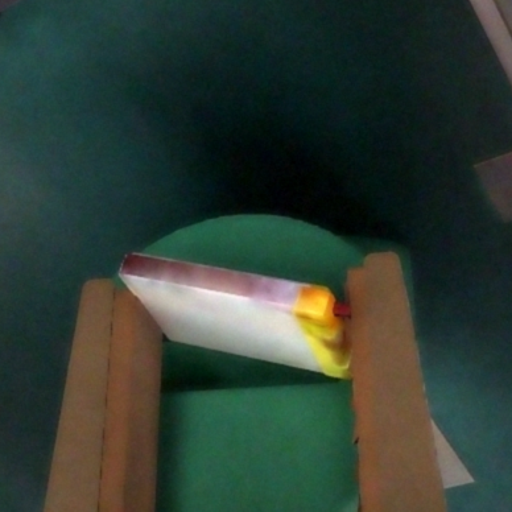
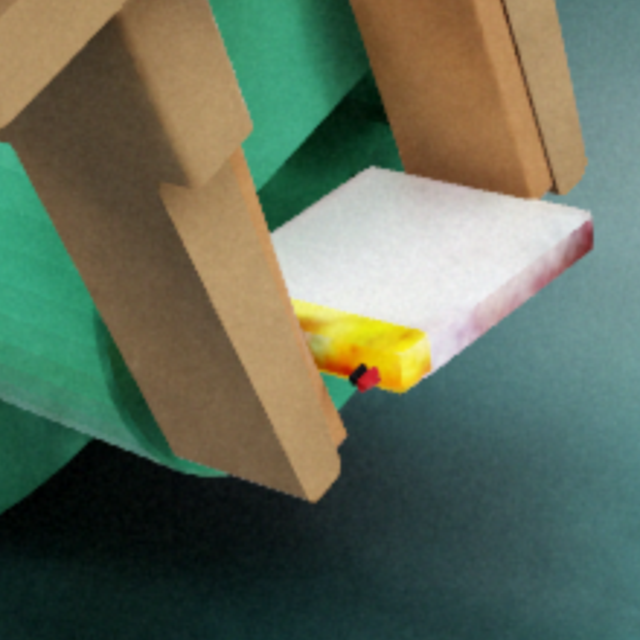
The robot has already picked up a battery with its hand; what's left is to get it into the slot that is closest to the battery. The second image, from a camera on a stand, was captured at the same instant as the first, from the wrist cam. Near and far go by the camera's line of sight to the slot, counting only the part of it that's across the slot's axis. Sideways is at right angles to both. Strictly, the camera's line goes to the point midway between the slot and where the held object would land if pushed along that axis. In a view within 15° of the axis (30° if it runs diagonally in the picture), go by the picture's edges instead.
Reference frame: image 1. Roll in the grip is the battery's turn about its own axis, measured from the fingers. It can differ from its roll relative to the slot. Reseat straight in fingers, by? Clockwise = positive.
-17°

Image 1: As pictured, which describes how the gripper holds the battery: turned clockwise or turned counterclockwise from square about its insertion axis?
It's held turned clockwise from square.

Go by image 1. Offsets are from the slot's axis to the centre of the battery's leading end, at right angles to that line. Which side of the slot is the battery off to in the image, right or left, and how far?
Right, 4 mm

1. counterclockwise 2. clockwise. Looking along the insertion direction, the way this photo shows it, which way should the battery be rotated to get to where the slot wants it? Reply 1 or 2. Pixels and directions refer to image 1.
1
